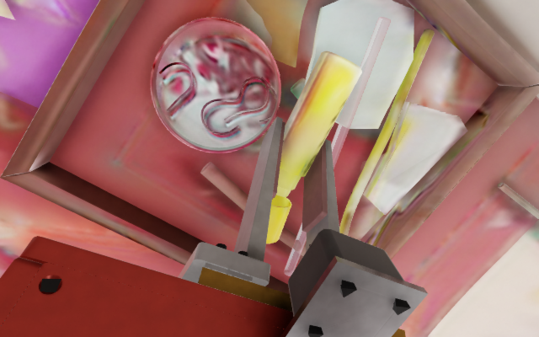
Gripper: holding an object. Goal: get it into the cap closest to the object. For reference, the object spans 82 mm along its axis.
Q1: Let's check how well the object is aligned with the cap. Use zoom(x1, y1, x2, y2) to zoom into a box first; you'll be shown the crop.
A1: zoom(200, 70, 370, 240)
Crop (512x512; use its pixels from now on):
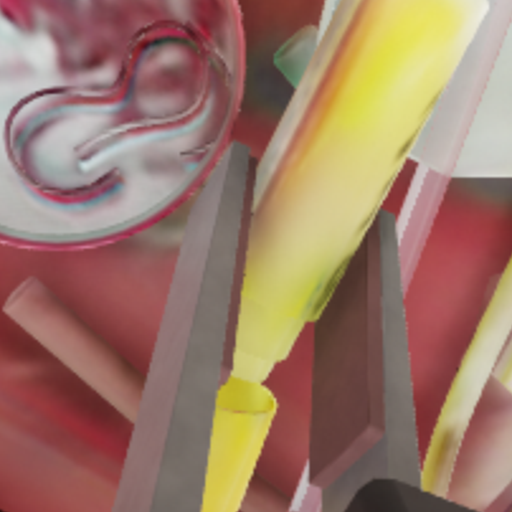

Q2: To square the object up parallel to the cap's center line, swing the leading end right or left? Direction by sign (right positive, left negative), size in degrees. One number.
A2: 8

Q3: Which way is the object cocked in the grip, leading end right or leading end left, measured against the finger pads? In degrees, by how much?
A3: 0°
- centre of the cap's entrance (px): (221, 386)
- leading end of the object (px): (228, 358)
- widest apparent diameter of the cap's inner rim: 103 px
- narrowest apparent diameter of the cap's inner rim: 37 px
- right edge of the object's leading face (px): (266, 377)
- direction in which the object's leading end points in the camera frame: [-0.43, 0.86, 0.29]

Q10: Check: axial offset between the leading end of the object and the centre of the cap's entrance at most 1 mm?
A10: no
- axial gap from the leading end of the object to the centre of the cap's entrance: 6.5 mm
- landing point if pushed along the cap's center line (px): (218, 386)
